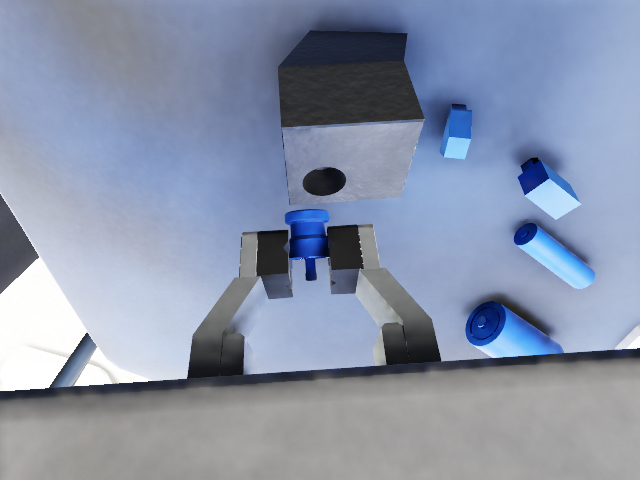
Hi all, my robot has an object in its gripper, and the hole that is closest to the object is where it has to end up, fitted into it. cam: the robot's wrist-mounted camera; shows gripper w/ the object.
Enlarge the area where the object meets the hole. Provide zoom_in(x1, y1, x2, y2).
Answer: zoom_in(200, 80, 440, 320)
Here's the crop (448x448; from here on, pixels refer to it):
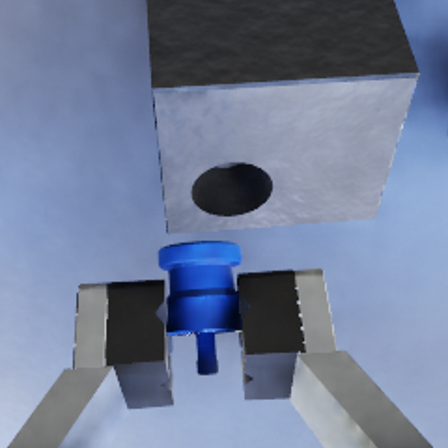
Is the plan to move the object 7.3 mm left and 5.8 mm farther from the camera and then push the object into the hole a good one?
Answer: No. That move goes the wrong way. Swing the object's tail end 3° right and 27° closer to the camera, pivoting on its leading end. Shift the object 7.3 mm right and 5.8 mm farther from the camera. Then guide it straight in.
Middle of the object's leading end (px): (199, 247)
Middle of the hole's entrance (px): (232, 190)
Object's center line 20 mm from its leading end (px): (206, 360)
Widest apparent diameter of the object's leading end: 83 px
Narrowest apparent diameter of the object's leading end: 13 px
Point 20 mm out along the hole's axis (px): (243, 275)
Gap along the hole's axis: 16.9 mm
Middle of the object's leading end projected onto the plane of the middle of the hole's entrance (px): (192, 175)
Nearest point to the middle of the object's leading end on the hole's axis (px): (241, 261)
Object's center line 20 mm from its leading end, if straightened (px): (208, 347)
